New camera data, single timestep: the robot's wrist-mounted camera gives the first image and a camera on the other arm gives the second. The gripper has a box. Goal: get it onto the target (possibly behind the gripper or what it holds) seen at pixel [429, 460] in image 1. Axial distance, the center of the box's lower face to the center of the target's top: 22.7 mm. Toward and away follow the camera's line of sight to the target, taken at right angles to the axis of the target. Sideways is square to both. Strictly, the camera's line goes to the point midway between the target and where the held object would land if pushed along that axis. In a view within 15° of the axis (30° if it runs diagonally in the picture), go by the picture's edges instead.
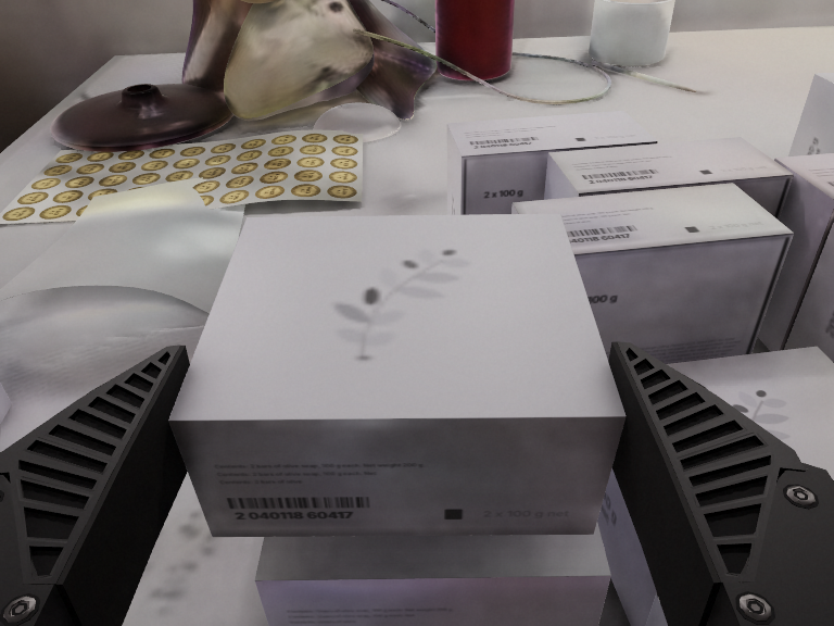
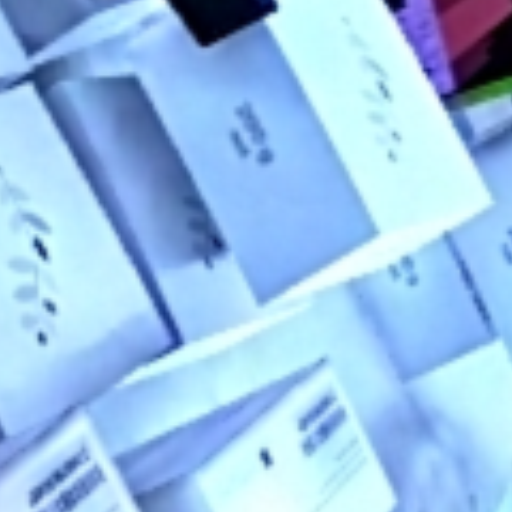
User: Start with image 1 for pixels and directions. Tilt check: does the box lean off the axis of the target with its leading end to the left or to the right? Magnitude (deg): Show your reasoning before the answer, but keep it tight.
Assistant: Leading end at [404, 413]
30 mm back along its center line: [402, 343]
If it were straight, that would be at [400, 339]
The difference has a component of 1.3 px to the right
At about 3.45 px/mm, that's 1.3 / 3.45 = 0.4 mm
Its tail end leans asin(0.4 / 30) = 1° that way, so its leading end points to the left
Answer: left, 1 deg
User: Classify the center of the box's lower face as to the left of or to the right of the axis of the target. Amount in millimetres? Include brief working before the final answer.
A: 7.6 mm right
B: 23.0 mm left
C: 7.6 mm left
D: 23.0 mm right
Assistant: Leading end at [404, 413], target at [429, 460]
Gap along the axis ≈ 22.7 mm
Pushed straight on, it lands at [407, 461]
Its miss has a component of 22.5 px to the left
Scale that way ≈ 2.95 px/mm
Offset = 22.5 / 2.95 = 7.6 mm
Answer: C
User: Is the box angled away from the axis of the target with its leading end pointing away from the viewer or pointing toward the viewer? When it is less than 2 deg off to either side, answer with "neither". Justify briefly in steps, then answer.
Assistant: Leading end at [404, 413]
30 mm back along its center line: [402, 343]
If it were straight, that would be at [400, 339]
The difference has a component of 3.4 px toward the viewer
At about 2.16 px/mm, that's 3.4 / 2.16 = 1.6 mm
Its tail end leans asin(1.6 / 30) = 3° that way, so its leading end points away from the viewer
Answer: away
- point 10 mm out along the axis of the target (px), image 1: [429, 439]
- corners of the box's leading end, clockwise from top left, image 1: [268, 326], [545, 323], [594, 534], [211, 537]
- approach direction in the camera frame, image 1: [0.03, 0.81, 0.59]
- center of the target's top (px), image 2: [198, 195]
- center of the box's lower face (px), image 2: [262, 162]
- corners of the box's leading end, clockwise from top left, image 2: [121, 47], [262, 37], [384, 266], [259, 308]
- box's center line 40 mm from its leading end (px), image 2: [357, 99]
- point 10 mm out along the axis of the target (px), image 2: [222, 182]
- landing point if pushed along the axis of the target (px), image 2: [208, 192]
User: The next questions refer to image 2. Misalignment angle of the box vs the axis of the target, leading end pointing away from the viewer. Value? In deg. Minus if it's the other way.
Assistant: 0
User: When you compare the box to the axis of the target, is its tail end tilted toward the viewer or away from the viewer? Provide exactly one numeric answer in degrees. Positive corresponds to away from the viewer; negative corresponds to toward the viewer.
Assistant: 0
